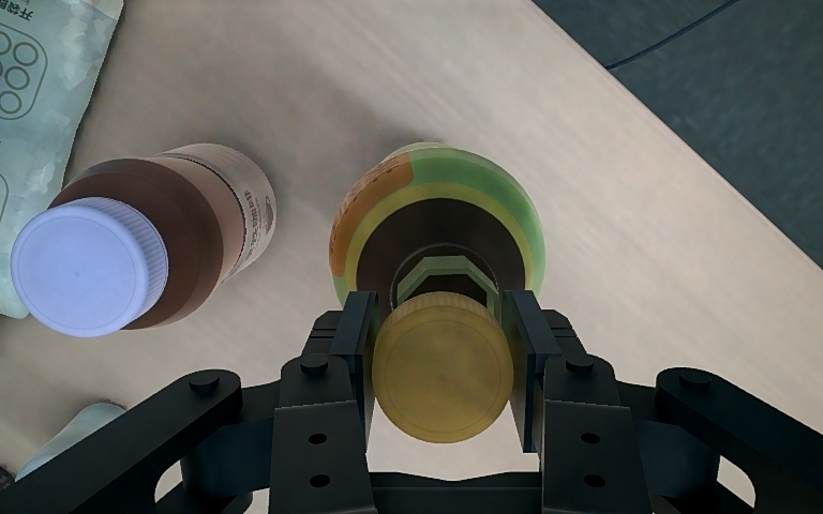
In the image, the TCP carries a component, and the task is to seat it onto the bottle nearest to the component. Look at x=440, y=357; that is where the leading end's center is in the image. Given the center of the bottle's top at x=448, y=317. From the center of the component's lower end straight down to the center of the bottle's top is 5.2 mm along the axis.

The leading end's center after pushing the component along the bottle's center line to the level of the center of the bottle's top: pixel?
x=439, y=349
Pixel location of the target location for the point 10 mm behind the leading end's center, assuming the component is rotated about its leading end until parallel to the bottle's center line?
x=443, y=374
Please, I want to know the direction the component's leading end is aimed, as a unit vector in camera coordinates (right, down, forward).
[0.02, -0.10, 0.99]
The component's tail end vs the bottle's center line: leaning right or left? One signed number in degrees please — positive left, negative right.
0
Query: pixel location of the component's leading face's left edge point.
x=374, y=368
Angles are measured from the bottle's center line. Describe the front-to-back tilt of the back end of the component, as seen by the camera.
Leaning toward the camera
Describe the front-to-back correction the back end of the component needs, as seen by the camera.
Leaning away from the camera
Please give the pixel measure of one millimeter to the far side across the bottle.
3.9
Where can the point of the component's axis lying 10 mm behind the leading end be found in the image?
x=442, y=368
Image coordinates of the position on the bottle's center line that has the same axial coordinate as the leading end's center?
x=450, y=324
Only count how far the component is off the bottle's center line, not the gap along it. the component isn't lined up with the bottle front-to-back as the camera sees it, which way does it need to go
forward, toward the camera
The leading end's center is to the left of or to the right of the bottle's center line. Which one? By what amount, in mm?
3 mm left
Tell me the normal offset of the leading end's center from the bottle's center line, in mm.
8
